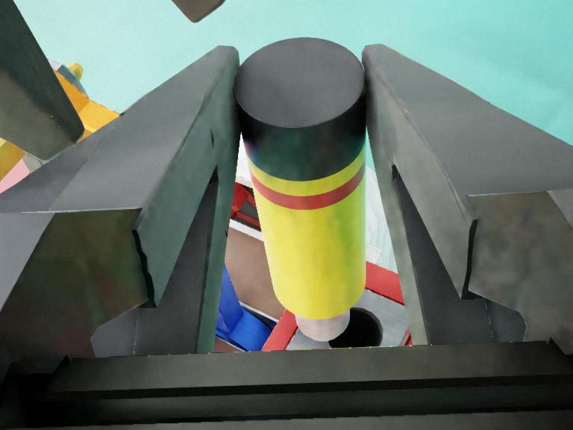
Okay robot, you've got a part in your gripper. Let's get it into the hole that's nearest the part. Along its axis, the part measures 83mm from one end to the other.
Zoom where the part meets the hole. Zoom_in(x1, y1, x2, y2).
zoom_in(220, 150, 440, 370)
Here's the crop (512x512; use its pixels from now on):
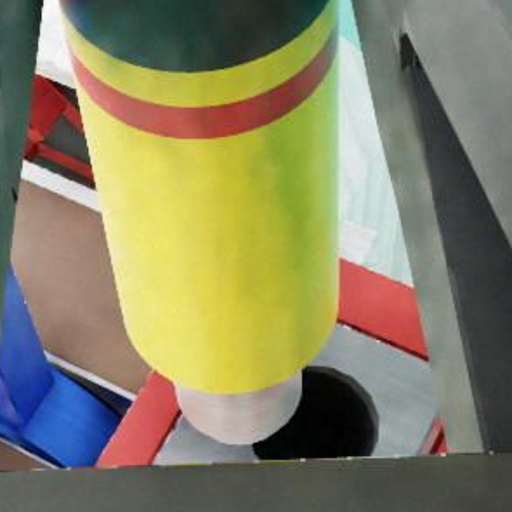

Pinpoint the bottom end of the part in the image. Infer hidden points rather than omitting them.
(240,398)

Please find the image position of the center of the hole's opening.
(312,424)

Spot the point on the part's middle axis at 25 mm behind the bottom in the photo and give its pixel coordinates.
(227,278)

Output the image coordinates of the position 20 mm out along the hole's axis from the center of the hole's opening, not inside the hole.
(307,341)

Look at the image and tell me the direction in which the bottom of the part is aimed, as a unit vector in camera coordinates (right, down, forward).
[0.09, 0.60, 0.79]

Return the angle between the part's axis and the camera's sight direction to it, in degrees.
28

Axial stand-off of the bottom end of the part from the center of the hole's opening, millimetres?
2.8 mm

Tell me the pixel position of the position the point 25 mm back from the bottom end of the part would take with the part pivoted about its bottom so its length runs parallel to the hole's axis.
(223,288)

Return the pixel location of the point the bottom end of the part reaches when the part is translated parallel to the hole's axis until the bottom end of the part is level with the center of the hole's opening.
(241,408)

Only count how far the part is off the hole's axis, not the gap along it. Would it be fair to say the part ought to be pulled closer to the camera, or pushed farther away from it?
pulled

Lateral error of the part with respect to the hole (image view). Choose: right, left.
Left

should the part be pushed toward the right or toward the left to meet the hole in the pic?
toward the right

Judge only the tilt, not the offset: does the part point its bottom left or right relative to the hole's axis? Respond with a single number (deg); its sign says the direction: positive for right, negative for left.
-1

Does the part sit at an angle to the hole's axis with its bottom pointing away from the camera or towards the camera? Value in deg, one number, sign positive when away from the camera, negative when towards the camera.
-3

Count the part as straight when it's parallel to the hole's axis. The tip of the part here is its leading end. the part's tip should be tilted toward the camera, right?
no
